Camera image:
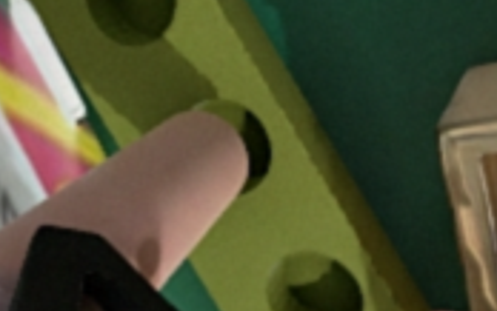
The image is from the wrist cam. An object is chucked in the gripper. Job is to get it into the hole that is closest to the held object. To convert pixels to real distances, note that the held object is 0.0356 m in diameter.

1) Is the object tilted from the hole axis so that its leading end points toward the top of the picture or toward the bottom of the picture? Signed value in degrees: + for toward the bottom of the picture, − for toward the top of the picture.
+2
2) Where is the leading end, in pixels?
[200, 159]
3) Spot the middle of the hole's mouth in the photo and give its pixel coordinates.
[222, 148]
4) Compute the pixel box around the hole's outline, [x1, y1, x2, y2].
[176, 99, 271, 196]
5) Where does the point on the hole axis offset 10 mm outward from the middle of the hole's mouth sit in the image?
[212, 156]
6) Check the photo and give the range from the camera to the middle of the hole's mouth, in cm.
26.4 cm
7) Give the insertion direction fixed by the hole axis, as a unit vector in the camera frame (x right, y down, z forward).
[0.37, -0.28, 0.89]
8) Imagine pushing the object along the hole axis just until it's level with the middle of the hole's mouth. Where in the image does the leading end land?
[219, 144]
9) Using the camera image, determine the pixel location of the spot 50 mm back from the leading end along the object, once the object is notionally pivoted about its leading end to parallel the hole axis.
[130, 213]
